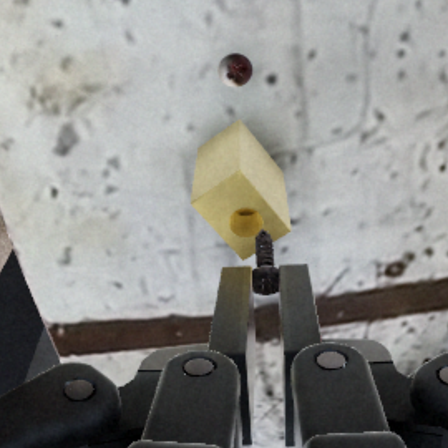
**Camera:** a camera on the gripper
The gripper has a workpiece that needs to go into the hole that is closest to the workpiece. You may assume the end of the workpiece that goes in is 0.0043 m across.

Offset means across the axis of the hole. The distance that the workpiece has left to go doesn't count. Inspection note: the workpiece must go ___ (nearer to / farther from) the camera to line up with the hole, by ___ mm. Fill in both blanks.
Nearer to, 1 mm
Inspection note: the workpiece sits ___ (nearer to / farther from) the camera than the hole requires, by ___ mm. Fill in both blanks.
Farther from, 1 mm
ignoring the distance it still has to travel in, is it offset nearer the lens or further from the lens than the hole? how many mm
further from the lens, 1 mm
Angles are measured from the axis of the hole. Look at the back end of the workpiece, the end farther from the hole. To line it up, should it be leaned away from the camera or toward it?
Toward it
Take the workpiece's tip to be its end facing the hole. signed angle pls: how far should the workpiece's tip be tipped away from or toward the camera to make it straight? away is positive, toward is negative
+17°
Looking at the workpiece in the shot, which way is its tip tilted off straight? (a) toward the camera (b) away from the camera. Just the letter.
a
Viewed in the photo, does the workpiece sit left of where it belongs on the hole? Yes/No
No
